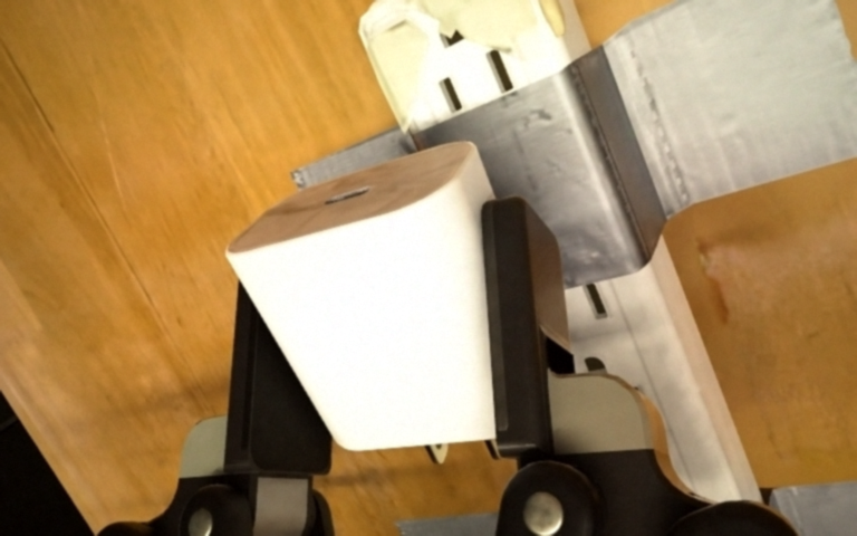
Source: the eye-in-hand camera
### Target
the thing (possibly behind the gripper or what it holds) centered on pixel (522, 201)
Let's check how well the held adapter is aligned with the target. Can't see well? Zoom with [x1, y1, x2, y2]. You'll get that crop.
[280, 0, 780, 500]
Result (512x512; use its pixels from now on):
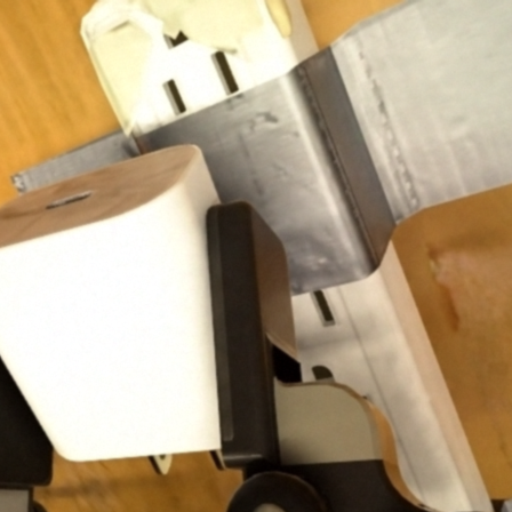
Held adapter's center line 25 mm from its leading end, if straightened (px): (78, 327)
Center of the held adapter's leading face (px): (144, 268)
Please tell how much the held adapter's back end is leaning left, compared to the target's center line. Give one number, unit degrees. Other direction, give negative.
-7.4
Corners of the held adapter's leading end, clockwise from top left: (21, 191), (187, 140), (265, 343), (110, 367)
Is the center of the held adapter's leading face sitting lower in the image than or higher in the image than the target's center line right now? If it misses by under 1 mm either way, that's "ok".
Lower
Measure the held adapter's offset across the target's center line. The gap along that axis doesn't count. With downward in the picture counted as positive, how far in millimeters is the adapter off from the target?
+3.5 mm
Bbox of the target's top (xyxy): [133, 66, 371, 318]
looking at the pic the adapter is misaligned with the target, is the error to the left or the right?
to the left
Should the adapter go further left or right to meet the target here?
right
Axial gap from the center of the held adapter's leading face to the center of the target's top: 33.5 mm
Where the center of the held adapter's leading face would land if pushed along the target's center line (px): (204, 214)
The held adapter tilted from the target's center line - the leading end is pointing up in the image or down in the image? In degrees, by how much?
Up, 7.2°
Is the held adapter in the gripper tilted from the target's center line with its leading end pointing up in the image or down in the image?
Up
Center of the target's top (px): (248, 206)
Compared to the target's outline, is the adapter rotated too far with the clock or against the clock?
with
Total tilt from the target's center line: 10.4°
